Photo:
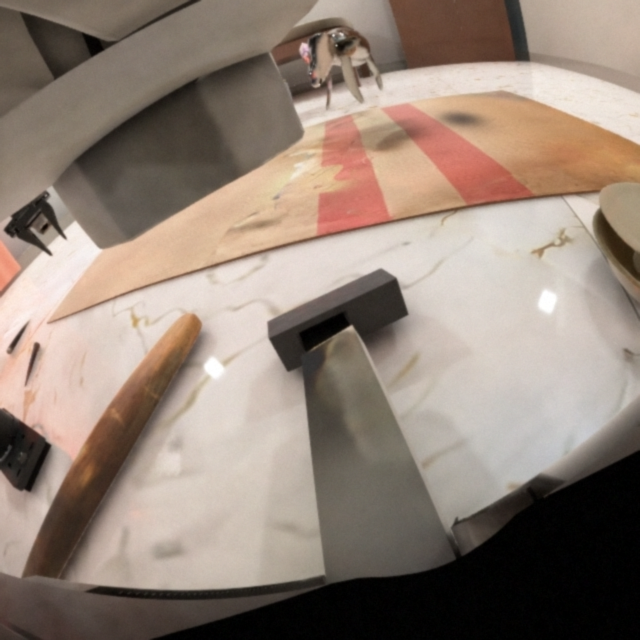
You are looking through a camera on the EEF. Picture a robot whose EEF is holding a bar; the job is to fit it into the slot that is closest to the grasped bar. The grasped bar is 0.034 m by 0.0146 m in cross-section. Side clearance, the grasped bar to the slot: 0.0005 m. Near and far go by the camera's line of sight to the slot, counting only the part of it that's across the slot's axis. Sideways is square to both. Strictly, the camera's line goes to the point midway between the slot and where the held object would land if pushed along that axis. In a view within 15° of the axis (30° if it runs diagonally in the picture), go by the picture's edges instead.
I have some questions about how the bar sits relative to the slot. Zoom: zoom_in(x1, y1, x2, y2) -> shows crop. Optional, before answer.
zoom_in(220, 230, 520, 530)
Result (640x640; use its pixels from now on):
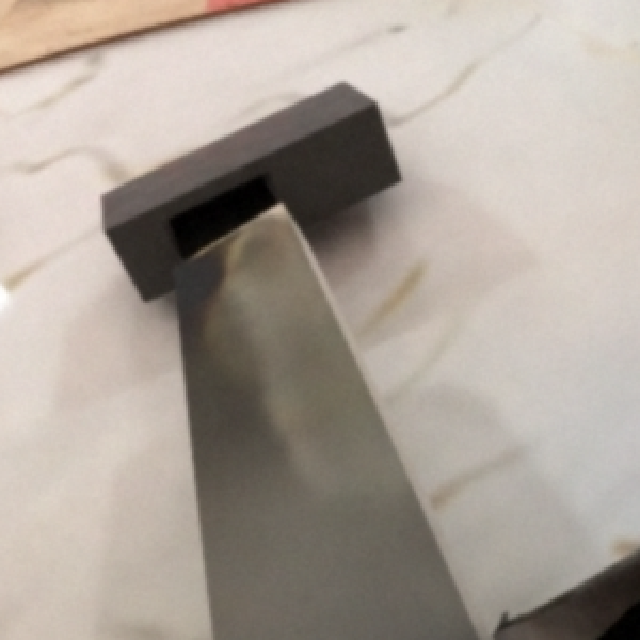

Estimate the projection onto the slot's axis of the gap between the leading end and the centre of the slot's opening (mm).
23.9 mm

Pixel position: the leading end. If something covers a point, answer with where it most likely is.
(240,254)

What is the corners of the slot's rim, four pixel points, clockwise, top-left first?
(161,222), (268,171), (287,214), (183,263)

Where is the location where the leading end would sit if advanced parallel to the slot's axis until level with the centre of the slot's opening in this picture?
(223,219)

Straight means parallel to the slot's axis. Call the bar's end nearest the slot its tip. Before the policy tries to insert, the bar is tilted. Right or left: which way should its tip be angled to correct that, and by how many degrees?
Left, 4 degrees

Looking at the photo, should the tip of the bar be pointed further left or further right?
It should be pointed further left.

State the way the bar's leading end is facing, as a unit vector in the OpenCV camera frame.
[-0.10, -0.38, 0.92]

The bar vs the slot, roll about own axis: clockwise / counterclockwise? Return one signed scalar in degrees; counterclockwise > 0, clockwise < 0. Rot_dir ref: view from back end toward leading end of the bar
+9

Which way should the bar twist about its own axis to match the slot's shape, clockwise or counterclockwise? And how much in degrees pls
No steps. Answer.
clockwise, 9°

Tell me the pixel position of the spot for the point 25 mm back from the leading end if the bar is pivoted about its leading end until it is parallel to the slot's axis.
(262,301)

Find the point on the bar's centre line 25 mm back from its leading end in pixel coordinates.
(254,303)

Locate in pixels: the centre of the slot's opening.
(225,218)

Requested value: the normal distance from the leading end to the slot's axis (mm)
0.6 mm
